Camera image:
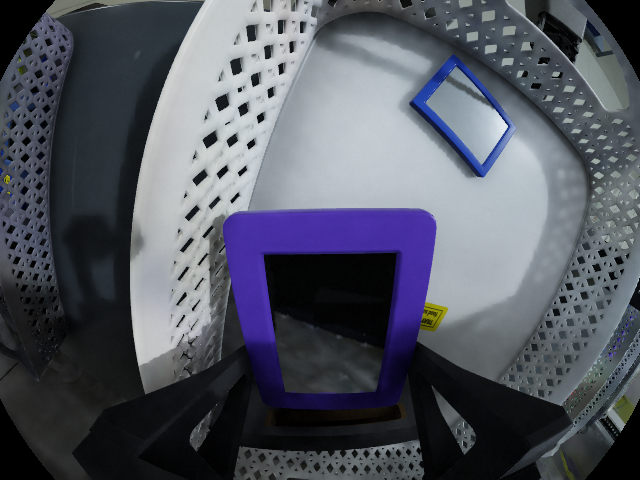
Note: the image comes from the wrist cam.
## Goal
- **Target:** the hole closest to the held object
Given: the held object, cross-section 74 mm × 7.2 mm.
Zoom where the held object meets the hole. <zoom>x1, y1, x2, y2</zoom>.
<zoom>160, 160, 470, 470</zoom>
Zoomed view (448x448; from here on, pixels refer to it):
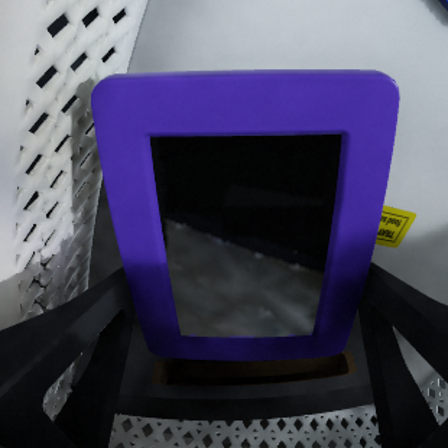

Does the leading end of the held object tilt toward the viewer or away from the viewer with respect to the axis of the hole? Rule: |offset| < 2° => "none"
none

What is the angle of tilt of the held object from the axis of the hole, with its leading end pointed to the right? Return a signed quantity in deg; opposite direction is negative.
-1

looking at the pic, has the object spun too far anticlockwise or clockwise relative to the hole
clockwise

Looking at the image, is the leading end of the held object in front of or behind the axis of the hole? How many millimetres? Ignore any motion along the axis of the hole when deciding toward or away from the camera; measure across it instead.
in front, 1.7 mm

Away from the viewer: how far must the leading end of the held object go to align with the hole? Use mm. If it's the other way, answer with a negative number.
1.7
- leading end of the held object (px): x=246, y=354
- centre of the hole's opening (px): x=254, y=372
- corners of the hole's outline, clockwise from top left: x=162, y=361, x=344, y=352, x=350, y=373, x=159, y=383
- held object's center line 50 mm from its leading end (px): x=246, y=263
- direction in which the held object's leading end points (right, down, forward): [0.03, 0.95, 0.32]
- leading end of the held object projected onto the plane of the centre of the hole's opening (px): x=247, y=376
